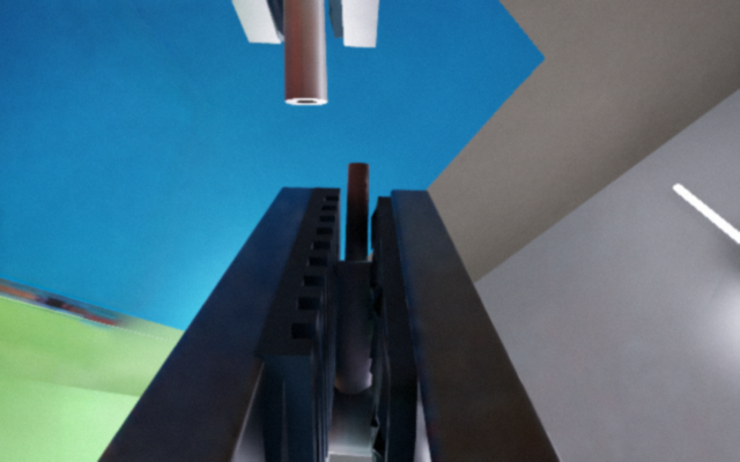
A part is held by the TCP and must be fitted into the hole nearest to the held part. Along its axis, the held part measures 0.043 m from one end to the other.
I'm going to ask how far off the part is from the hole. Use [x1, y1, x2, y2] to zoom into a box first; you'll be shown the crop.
[270, 60, 590, 380]
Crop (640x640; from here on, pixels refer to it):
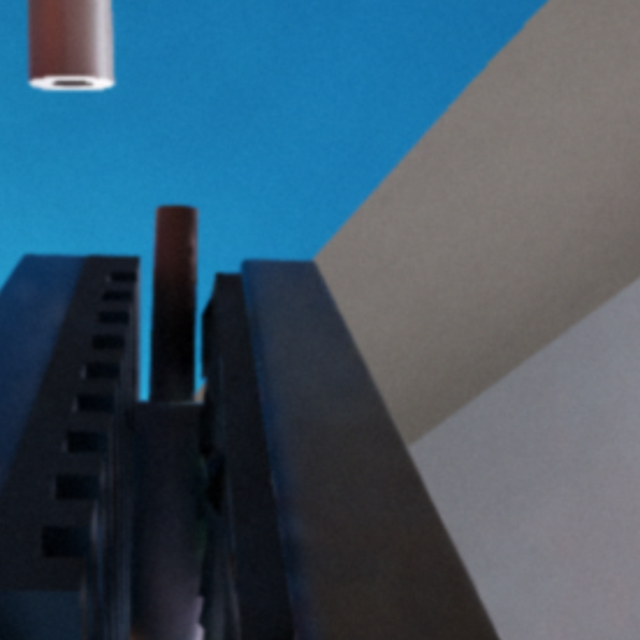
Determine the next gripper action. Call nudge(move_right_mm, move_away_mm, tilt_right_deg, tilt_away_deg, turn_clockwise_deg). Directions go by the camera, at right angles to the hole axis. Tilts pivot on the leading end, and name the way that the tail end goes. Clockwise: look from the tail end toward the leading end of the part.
nudge(-8.2, 2.4, 0, 6, 0)
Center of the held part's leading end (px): x=177, y=205
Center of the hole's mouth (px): x=72, y=82
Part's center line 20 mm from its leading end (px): x=169, y=471
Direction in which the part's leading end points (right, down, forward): [0.03, -1.00, 0.03]
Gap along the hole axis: 9 mm
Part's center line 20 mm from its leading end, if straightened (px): x=168, y=466
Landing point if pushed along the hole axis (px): x=181, y=81
